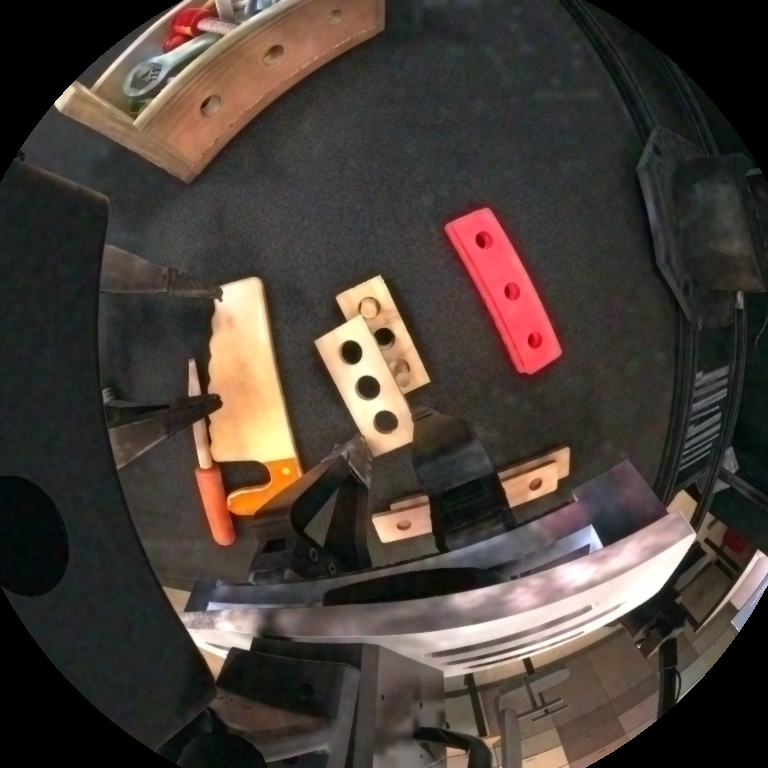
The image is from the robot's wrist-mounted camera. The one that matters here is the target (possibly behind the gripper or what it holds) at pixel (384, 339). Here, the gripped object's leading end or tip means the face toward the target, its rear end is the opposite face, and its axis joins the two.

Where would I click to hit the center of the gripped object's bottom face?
(369, 386)
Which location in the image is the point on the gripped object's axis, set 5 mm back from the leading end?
(367, 388)
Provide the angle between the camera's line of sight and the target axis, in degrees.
6 degrees
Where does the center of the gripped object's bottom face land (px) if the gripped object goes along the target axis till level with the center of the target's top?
(370, 377)
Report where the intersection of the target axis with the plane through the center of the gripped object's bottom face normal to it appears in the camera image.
(385, 343)
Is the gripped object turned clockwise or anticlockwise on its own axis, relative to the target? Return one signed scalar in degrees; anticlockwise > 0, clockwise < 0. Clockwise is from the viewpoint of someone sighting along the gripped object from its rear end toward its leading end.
2
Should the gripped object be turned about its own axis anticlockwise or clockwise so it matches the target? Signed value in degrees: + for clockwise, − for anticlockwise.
2
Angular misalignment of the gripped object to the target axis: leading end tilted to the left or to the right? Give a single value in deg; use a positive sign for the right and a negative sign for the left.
12
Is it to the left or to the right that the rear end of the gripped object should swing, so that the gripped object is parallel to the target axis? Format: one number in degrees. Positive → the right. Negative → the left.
12
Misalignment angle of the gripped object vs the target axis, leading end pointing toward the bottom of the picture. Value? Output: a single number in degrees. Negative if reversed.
3
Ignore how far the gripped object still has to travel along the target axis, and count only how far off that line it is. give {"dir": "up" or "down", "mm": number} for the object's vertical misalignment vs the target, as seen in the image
{"dir": "down", "mm": 22.4}
